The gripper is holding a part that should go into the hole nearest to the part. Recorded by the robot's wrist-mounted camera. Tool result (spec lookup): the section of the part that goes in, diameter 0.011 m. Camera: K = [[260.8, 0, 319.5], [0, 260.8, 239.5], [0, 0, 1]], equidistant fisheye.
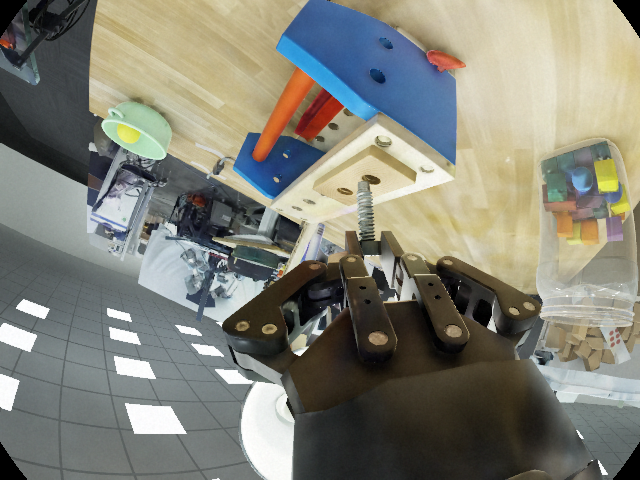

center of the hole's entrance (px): [371, 180]
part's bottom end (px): [363, 182]
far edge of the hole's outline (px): [370, 184]
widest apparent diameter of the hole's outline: 19 px
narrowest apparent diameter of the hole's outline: 9 px
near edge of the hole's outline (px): [372, 175]
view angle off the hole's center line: 63 degrees
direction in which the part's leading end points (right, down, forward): [-0.04, -0.99, 0.10]
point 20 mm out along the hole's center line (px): [365, 205]
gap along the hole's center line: 4 mm
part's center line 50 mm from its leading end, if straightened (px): [345, 250]
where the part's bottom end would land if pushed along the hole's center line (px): [364, 177]
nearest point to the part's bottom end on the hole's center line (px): [370, 184]
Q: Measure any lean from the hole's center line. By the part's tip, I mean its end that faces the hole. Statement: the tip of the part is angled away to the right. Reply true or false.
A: false
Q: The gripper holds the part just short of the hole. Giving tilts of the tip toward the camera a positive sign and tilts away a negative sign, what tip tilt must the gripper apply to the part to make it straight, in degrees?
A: -8°
